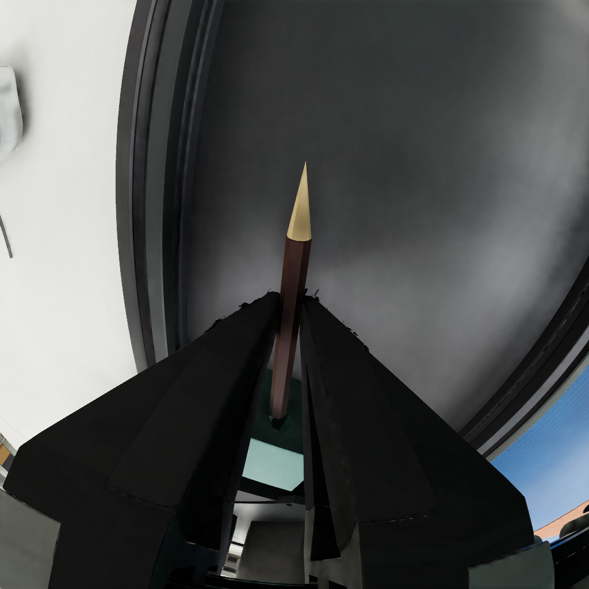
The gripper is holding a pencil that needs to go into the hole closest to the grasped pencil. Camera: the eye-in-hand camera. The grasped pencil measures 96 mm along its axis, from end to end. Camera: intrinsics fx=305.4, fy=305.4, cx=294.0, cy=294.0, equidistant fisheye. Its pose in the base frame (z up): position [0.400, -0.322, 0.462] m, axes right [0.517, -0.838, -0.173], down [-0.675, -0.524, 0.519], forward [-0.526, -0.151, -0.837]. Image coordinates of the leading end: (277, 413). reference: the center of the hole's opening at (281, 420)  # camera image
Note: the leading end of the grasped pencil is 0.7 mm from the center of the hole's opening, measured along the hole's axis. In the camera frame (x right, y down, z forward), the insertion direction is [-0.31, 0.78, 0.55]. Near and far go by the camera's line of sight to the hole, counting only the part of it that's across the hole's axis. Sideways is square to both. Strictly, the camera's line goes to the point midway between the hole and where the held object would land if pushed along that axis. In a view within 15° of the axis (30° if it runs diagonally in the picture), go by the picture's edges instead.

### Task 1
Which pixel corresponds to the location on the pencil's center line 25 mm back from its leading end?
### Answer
(282, 372)
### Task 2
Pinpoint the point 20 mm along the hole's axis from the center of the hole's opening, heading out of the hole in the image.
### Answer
(297, 394)
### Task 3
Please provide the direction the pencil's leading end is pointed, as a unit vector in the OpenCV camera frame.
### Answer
[-0.11, 0.84, 0.53]
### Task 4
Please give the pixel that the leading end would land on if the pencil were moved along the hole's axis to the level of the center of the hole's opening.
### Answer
(277, 413)
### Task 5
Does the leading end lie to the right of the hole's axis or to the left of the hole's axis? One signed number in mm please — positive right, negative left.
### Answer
-3.0
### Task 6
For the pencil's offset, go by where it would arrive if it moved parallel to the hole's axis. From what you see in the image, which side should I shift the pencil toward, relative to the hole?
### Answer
The right
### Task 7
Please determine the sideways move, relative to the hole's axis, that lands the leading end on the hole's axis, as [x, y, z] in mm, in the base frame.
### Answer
[0.6, -2.4, 2.7]
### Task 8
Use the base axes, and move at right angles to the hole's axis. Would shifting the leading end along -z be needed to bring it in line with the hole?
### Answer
no
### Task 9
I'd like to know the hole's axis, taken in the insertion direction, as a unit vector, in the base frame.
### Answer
[-0.97, -0.23, 0.00]
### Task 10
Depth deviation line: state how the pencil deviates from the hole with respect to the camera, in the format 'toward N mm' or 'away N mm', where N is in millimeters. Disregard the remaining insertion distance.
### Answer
away 2.1 mm
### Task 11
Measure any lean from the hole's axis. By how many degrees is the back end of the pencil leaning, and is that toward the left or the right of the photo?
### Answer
12°, toward the left.
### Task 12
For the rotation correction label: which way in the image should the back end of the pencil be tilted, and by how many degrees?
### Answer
Right, 12°
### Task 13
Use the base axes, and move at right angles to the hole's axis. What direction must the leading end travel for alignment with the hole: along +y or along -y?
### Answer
-y
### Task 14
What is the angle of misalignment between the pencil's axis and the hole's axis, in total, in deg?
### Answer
12
